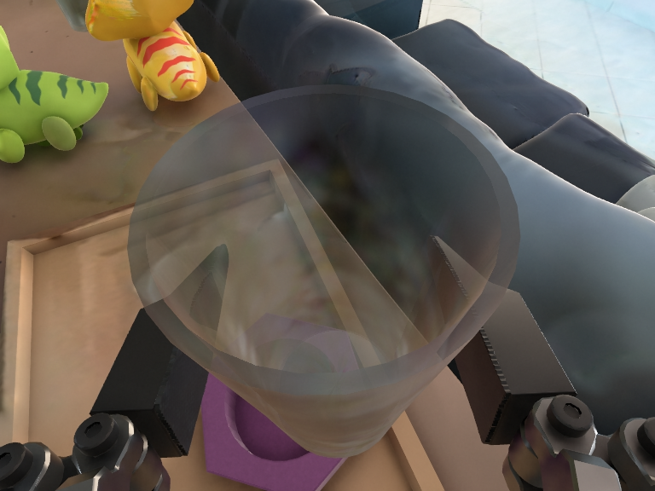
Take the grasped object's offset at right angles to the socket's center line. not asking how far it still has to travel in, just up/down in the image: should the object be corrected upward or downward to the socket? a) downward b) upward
b
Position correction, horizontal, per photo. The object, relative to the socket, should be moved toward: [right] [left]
Left
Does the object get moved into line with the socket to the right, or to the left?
left
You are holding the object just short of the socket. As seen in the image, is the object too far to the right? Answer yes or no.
Yes
